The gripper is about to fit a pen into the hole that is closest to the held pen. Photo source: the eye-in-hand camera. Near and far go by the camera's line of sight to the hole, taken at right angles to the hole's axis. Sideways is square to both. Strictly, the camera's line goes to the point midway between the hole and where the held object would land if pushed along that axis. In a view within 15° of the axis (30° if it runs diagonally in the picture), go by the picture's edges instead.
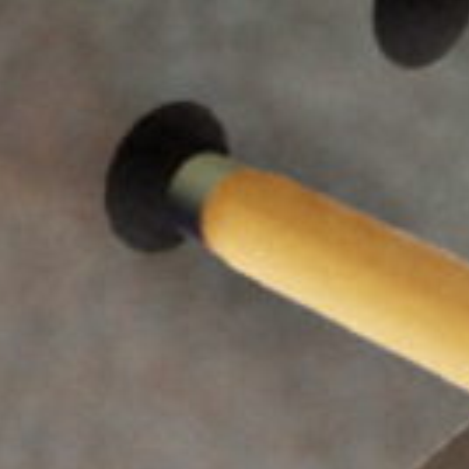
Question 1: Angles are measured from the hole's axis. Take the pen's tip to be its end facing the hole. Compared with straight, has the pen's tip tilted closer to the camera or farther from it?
Farther from the camera.

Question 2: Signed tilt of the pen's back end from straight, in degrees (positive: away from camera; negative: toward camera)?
-4°

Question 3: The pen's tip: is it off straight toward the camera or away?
Away, by 4°.

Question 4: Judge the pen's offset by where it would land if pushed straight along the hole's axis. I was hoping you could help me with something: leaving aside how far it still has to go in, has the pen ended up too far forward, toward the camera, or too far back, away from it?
back

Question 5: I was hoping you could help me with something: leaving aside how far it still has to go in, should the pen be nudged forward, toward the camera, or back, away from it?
forward
